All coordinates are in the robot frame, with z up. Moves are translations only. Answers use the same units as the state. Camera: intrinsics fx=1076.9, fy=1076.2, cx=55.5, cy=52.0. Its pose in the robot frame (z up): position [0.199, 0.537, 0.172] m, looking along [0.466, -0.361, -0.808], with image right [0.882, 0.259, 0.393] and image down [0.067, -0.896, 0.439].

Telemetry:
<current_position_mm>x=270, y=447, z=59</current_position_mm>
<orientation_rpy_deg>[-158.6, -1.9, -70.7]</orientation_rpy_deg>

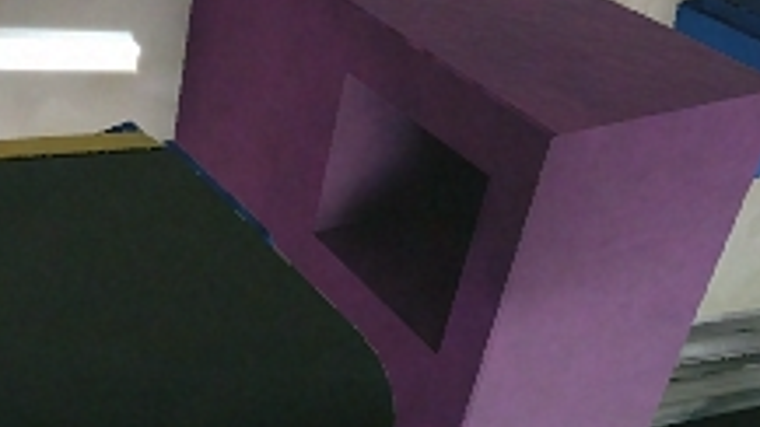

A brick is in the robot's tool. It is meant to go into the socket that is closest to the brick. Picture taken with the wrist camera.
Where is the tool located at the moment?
x=270, y=447, z=59
